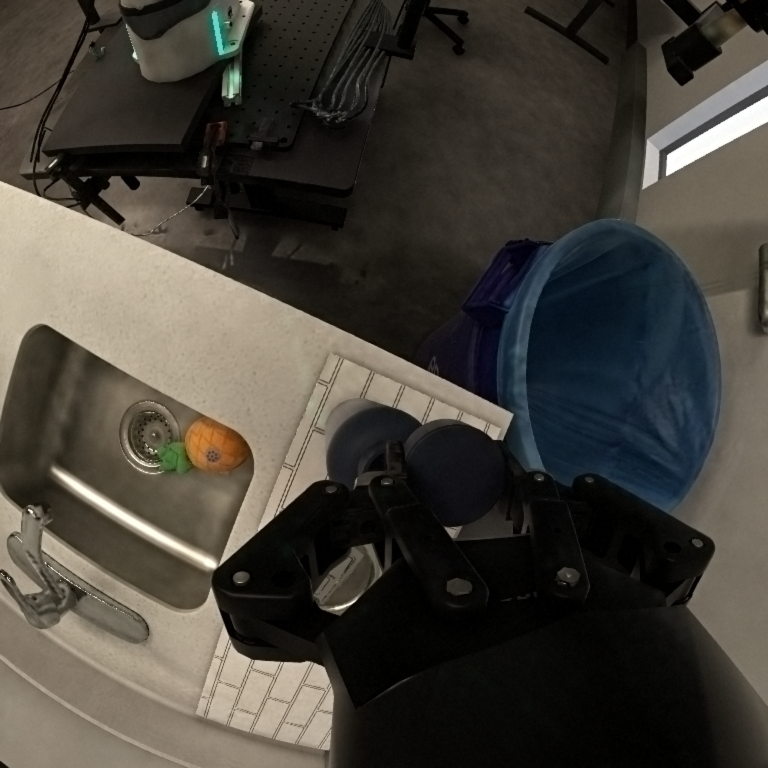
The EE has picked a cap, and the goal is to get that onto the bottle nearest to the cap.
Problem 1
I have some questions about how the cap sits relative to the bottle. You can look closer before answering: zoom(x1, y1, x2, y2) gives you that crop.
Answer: zoom(340, 360, 550, 570)
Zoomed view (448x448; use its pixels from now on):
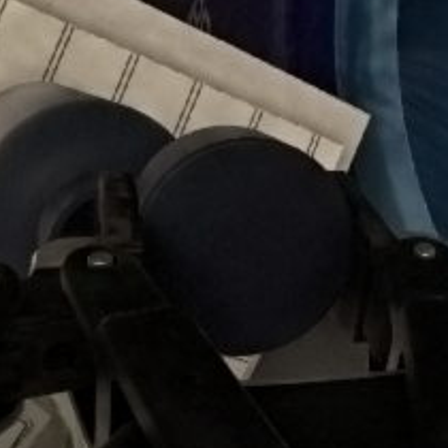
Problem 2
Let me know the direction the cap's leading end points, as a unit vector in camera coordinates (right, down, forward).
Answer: [0.01, 0.01, 1.00]
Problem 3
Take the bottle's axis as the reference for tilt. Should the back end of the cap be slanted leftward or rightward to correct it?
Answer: It should be slanted rightward.
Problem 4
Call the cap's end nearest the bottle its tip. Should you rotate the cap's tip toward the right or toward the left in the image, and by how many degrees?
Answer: Toward the left, 10°
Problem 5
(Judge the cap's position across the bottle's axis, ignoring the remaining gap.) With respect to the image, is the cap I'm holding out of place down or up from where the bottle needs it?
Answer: up
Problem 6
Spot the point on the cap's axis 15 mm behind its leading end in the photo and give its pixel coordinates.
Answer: [234, 236]
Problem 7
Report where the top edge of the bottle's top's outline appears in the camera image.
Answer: [119, 182]
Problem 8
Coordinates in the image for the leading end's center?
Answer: [223, 221]
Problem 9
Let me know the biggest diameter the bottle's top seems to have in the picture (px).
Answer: 147
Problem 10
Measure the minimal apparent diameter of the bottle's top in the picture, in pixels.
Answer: 137
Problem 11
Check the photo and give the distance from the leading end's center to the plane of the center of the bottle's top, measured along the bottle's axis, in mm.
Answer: 27.4
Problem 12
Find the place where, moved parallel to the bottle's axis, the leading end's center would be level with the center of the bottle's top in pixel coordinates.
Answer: [188, 199]
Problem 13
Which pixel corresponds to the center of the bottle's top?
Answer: [119, 255]
